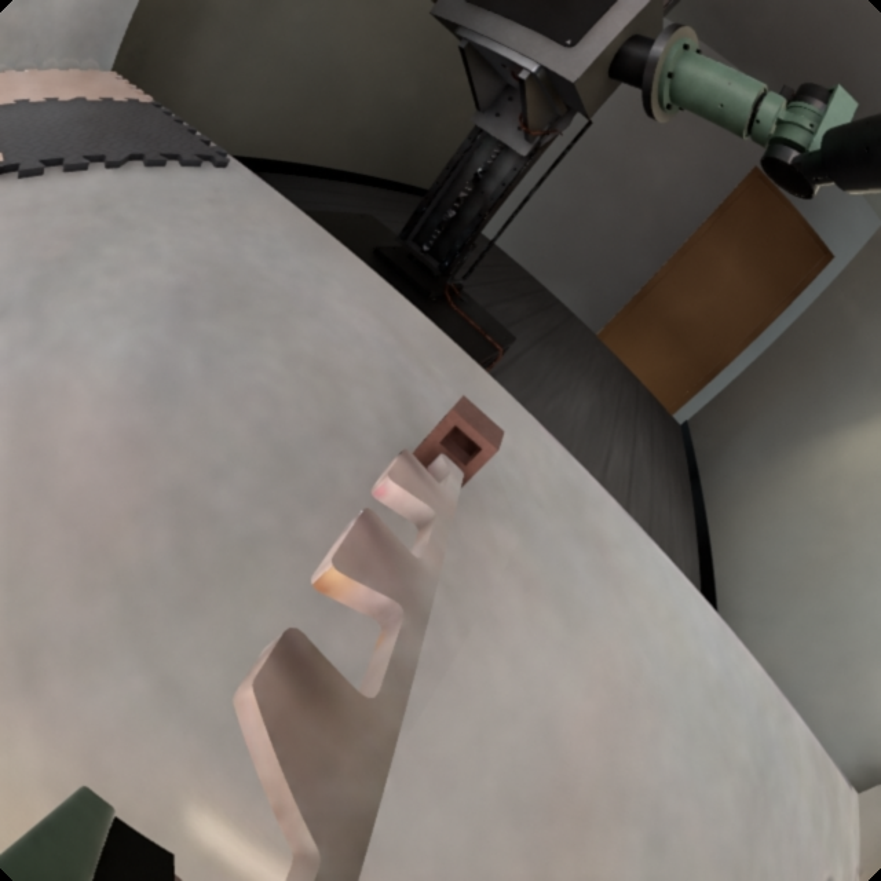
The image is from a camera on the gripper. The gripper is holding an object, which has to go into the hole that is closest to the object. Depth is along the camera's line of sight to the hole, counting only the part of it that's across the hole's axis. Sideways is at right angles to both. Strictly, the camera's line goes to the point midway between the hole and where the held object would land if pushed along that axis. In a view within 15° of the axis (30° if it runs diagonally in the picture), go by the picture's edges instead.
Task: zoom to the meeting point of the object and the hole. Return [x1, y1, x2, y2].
[370, 390, 520, 540]
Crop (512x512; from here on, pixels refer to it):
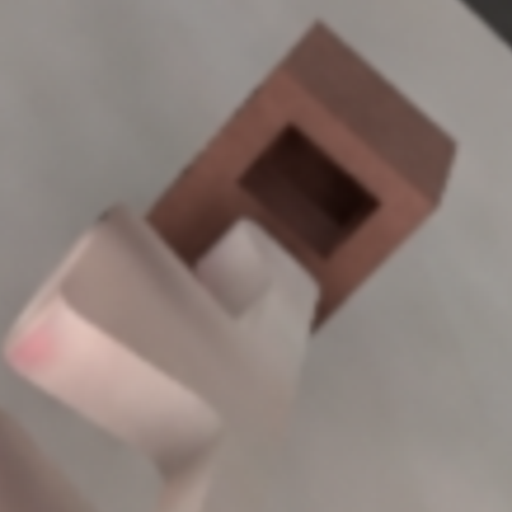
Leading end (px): (259, 271)
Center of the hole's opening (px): (308, 192)
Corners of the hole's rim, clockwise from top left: (290, 120), (383, 203), (326, 262), (234, 181)
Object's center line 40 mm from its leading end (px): (207, 424)
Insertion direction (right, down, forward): [0.23, -0.30, 0.92]
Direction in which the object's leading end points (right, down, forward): [0.14, -0.31, 0.94]
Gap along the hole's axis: 6 mm
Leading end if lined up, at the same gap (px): (298, 209)
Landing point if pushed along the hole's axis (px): (270, 252)
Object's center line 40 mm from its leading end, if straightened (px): (170, 419)
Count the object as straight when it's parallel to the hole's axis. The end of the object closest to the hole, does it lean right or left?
It leans left.
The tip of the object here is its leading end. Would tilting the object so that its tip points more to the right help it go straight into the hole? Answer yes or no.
yes
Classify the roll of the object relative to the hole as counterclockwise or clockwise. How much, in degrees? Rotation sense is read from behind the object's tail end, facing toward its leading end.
Clockwise, 3.3°
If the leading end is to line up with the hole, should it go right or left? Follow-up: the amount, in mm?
0 mm
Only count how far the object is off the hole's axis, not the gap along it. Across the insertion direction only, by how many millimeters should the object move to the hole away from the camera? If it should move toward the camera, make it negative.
-10 mm
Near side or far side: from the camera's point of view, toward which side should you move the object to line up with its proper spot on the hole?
Near side
